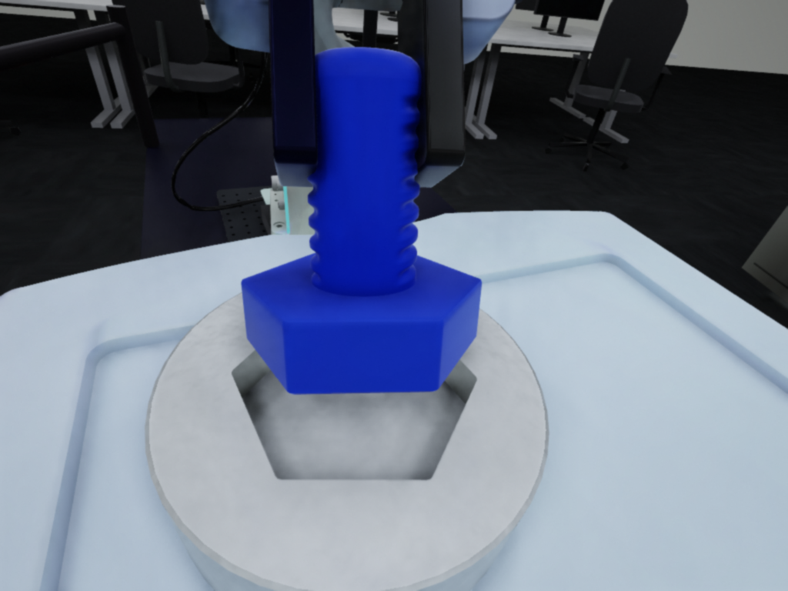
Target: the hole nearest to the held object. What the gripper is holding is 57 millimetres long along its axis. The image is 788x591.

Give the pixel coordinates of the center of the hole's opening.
(357, 375)
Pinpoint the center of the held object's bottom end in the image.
(363, 338)
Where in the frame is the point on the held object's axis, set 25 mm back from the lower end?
(363, 229)
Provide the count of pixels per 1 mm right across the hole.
4.2
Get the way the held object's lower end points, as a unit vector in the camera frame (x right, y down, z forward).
[-0.02, 0.94, 0.35]
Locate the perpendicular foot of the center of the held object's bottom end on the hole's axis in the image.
(359, 346)
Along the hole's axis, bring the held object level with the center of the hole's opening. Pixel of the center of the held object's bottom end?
(361, 366)
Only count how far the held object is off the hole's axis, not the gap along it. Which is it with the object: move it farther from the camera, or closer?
Move it closer to the camera, 2.9 mm.
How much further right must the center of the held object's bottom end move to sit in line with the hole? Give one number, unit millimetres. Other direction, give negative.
-0.8
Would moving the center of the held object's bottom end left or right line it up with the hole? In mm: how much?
0.8 mm left
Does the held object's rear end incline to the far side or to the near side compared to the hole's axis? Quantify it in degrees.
18° to the far side
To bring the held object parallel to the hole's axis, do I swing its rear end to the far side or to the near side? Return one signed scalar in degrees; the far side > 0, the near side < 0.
-18
